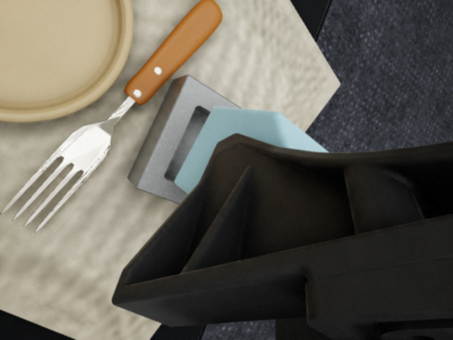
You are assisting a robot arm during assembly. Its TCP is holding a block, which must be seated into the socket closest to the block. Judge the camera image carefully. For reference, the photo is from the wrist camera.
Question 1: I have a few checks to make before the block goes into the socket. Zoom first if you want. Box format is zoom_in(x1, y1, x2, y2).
zoom_in(90, 40, 300, 250)
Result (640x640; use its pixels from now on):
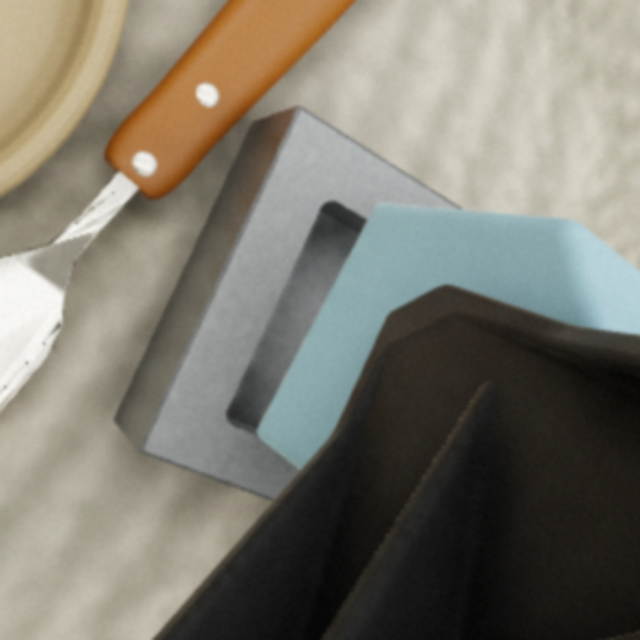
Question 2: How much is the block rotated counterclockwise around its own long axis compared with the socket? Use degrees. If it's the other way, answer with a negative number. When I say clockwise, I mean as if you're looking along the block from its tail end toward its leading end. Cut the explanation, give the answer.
-3
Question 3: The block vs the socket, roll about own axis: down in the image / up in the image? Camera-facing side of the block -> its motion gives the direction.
up
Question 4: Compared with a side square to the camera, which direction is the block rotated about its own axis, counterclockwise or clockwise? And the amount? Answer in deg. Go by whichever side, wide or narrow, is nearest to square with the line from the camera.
clockwise, 6°
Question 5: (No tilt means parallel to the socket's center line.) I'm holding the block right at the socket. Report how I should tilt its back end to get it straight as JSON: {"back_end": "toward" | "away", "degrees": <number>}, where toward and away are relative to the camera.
{"back_end": "toward", "degrees": 4}
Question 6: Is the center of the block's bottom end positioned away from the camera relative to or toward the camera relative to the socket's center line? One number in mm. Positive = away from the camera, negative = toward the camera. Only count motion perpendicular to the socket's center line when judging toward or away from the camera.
-3
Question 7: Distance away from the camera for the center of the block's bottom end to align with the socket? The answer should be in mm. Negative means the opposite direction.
3
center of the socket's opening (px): x=372, y=356
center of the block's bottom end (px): x=408, y=369
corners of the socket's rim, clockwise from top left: x=326, y=195, x=503, y=299, x=413, y=499, x=222, y=421
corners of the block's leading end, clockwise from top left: x=375, y=198, x=543, y=314, x=437, y=519, x=250, y=434
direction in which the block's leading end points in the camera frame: [-0.49, -0.23, 0.84]
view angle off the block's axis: 32°
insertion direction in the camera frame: [-0.45, -0.17, 0.87]
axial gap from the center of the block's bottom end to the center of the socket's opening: 24 mm
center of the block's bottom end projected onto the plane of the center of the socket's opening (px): x=359, y=353
